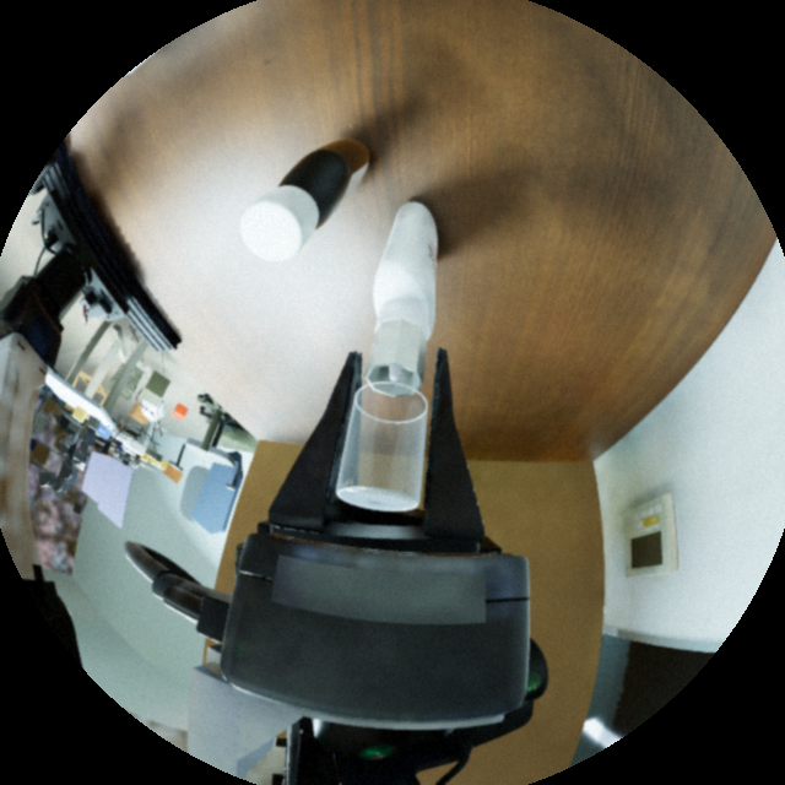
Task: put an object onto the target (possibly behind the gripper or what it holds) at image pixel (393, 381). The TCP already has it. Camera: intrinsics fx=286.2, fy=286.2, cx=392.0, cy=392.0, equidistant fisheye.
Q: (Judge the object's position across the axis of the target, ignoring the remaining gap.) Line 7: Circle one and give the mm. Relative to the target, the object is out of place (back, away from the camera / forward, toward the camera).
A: Back, away from the camera, 2.3 mm
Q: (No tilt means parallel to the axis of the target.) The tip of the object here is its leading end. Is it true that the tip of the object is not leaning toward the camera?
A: Yes
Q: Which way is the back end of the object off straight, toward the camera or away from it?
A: Toward the camera, by 3°.
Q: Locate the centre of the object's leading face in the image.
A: (391, 403)
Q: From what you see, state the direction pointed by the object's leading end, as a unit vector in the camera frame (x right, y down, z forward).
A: [0.12, -0.81, 0.57]
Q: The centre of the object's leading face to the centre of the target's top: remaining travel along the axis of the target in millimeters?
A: 10.0 mm
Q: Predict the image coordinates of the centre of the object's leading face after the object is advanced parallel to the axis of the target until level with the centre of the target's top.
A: (394, 384)
